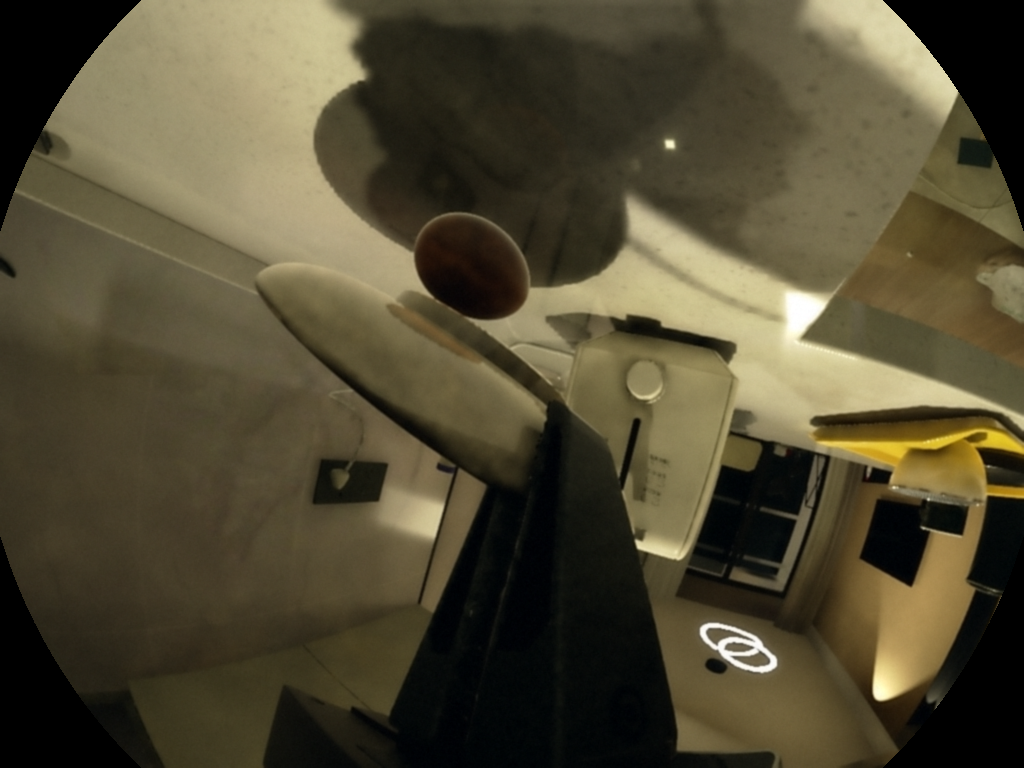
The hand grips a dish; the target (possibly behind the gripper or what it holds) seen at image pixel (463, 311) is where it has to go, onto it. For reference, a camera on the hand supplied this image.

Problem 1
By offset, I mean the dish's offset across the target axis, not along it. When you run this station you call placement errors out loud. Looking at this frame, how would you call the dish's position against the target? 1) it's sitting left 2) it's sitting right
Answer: 2

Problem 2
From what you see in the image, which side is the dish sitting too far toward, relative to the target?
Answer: The right

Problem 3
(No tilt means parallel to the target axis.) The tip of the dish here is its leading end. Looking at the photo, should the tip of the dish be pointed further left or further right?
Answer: It should be pointed further left.

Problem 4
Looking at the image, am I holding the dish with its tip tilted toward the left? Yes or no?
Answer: No
